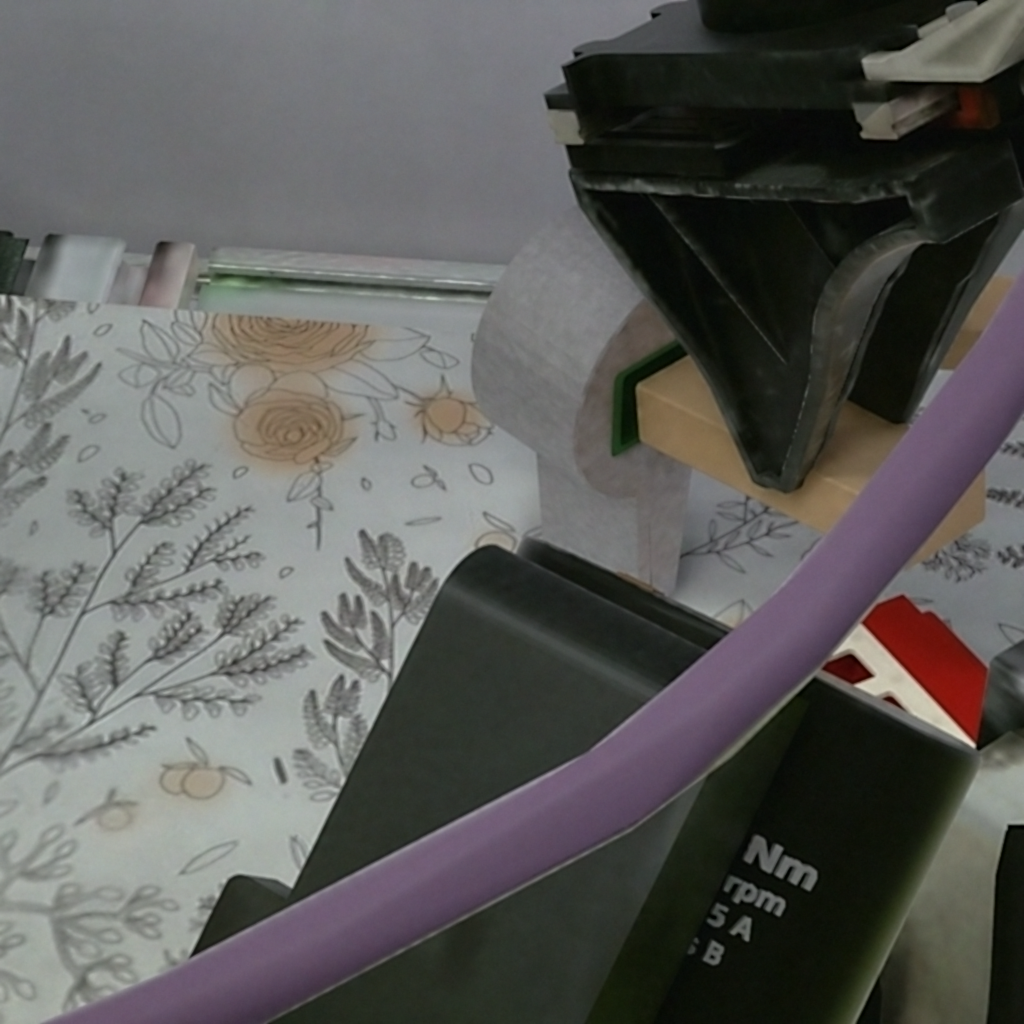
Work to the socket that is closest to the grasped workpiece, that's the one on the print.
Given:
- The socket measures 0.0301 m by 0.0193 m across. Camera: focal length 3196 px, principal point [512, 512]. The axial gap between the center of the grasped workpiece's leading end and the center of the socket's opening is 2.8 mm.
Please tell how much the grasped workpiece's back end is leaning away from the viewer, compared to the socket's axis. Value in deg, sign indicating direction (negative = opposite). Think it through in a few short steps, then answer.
If it were straight, the grasped workpiece would be seen about 58° from end-on
It's seen about 51° from end-on
Its back end leans 58 - 51 = 7° toward the viewer, so its leading end points away from the viewer
Final answer: -7

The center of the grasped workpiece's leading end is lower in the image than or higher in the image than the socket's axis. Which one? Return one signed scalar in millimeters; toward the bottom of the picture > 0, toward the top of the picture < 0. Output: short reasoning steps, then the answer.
Leading end at [678, 388], socket at [671, 382]
Gap along the axis ≈ 2.8 mm
Pushed straight in, it lands at [669, 382]
Its miss has a component of 1.3 px toward the bottom of the picture
Scale that way ≈ 4.7 px/mm
Offset = 1.3 / 4.7 = 0.3 mm
Final answer: 0.3

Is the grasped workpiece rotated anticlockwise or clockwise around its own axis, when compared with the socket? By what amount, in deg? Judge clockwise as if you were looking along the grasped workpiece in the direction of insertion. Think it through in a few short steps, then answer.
Across its leading end, its midline runs from [676, 359] to [680, 417]
Matched to the socket, that would run from [676, 359] to [681, 417]
So it's rolled about 1° clockwise
Final answer: clockwise, 1°

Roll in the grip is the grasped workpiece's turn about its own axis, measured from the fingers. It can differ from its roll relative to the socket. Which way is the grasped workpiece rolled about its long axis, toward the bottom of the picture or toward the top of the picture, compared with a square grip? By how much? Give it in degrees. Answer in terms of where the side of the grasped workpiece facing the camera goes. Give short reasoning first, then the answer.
Across its leading end, its midline runs from [676, 359] to [680, 417]
Square in the fingers, that would run from [676, 359] to [681, 417]
So it's rolled about 1° toward the top of the picture
Final answer: up, 1°

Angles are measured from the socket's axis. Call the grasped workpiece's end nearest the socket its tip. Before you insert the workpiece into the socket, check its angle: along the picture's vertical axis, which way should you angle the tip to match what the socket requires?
Up

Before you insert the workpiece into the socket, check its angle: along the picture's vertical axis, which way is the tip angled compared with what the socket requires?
Down

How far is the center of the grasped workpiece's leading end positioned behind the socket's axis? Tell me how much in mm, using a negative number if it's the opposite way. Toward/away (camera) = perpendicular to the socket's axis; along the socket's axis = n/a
-0.7

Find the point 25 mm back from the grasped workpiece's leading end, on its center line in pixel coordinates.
[763, 429]

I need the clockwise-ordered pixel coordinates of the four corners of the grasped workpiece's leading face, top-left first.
[633, 383], [719, 335], [722, 393], [638, 442]

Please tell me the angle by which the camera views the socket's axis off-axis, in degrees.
58°

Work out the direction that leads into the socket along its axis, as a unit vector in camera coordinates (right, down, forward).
[-0.68, -0.48, 0.54]

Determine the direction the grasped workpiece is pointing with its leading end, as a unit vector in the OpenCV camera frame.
[-0.66, -0.36, 0.65]

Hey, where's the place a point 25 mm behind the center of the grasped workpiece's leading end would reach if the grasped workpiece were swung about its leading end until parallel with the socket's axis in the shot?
[764, 444]
